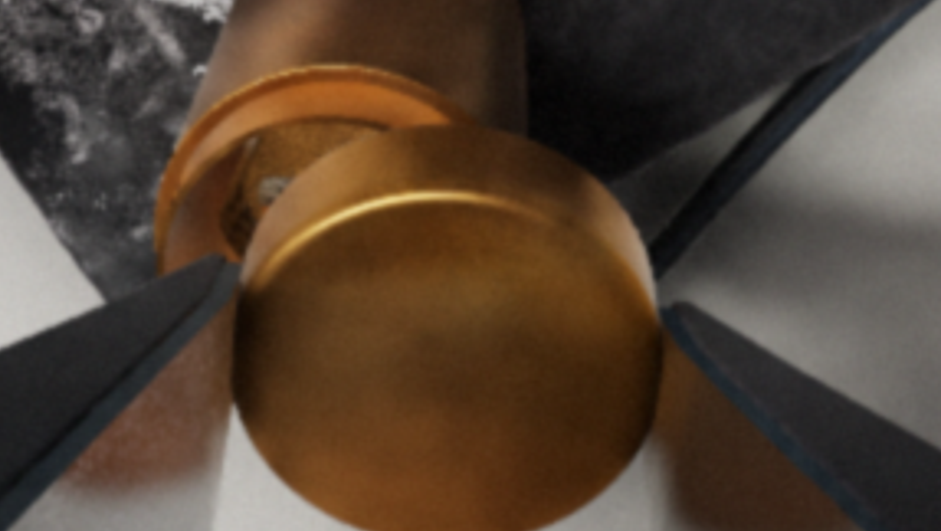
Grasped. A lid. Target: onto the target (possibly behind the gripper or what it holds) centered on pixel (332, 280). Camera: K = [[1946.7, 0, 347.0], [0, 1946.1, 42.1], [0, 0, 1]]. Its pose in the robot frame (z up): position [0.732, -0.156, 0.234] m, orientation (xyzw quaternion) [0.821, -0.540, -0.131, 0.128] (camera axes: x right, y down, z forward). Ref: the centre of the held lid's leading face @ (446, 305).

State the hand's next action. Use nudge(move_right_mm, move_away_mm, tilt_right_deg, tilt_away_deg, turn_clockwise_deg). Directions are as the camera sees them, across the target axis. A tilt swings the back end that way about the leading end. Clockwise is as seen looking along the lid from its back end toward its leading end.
nudge(-9.5, 2.8, -2, -4, 0)
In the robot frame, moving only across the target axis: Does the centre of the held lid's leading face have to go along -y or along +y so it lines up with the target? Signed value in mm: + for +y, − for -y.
+8
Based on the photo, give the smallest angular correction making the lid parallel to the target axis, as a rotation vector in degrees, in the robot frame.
[-3, 4, 0]
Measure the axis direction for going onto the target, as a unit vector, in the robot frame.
[0.00, 0.00, -1.00]
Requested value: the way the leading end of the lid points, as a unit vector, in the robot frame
[0.07, 0.05, -1.00]
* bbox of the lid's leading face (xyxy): [241, 122, 653, 472]
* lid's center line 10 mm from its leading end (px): (444, 376)
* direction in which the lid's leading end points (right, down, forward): [0.06, -0.43, 0.90]
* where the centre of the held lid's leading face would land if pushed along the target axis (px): (448, 265)
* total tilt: 5 degrees
